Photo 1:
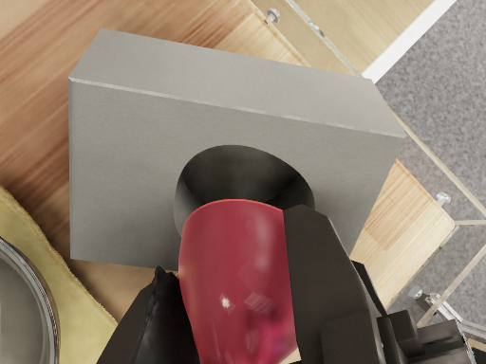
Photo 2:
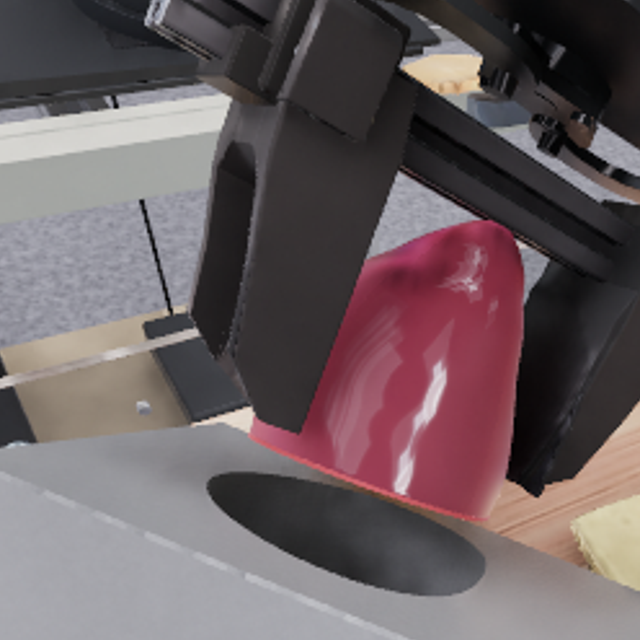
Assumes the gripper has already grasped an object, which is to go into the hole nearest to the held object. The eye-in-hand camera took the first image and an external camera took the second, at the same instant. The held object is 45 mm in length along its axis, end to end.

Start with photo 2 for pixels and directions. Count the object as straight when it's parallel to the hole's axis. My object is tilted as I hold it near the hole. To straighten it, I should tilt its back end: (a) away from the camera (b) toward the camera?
b

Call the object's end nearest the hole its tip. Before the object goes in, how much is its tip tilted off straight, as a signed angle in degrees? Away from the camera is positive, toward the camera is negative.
-9°

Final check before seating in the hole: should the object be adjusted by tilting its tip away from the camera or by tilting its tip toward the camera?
It should be adjusted by tilting its tip 9° away from the camera.

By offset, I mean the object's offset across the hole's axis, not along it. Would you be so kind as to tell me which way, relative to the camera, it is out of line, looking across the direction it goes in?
Away from the camera
